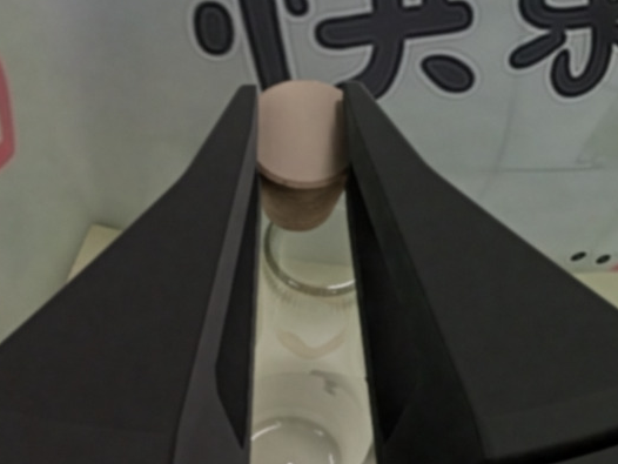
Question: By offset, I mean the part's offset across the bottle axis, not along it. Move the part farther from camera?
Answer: No

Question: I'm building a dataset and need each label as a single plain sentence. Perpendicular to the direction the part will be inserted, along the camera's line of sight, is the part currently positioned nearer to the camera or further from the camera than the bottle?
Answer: It is positioned further from the camera.

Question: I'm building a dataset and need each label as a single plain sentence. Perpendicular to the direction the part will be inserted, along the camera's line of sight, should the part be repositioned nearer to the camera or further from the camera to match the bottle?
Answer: It should be repositioned nearer to the camera.

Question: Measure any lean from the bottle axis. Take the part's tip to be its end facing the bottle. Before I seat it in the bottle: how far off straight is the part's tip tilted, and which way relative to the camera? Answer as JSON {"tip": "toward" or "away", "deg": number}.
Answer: {"tip": "away", "deg": 12.0}

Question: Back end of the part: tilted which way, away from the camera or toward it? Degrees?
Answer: Toward the camera, 12.0°

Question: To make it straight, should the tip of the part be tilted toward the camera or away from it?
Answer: The tip should be tilted 12.0° toward the camera.

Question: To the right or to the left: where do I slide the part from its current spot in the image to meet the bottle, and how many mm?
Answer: To the right, 6.9 mm

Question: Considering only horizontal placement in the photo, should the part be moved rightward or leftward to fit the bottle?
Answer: It should be moved rightward.
